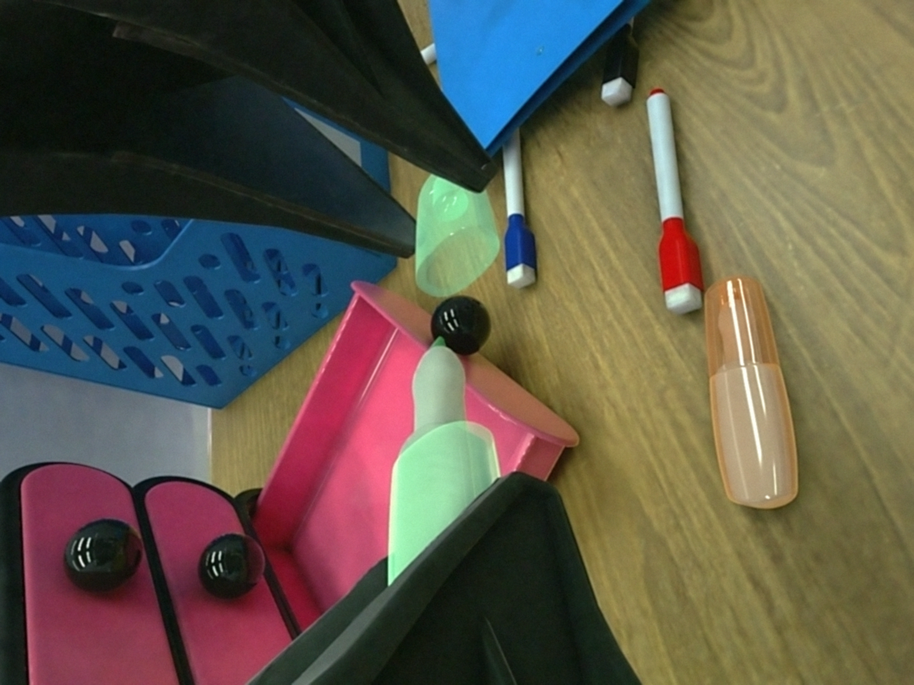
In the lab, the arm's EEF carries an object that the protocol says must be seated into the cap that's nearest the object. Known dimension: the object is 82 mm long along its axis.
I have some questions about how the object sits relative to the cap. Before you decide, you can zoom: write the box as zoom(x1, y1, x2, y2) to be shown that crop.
zoom(250, 130, 610, 490)
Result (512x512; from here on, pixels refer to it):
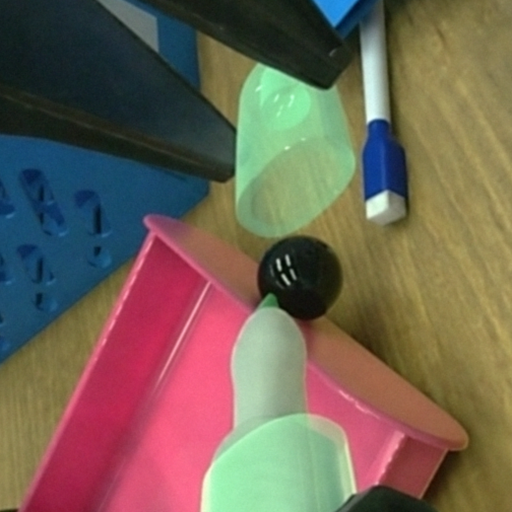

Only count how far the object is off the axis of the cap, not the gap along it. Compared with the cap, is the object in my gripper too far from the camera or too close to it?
It's too far from the camera.

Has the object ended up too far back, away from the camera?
Yes

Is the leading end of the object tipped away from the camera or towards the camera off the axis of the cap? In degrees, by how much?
Away, 1°

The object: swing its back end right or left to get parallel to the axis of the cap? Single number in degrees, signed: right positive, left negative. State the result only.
1

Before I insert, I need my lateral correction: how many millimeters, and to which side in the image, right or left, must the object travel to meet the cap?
6.9 mm, right

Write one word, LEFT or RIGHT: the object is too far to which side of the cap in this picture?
LEFT
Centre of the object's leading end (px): (265, 300)
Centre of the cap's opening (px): (295, 189)
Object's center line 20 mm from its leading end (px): (269, 391)
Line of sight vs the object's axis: 45°

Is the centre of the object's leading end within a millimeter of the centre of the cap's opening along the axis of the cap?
No
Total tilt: 1°
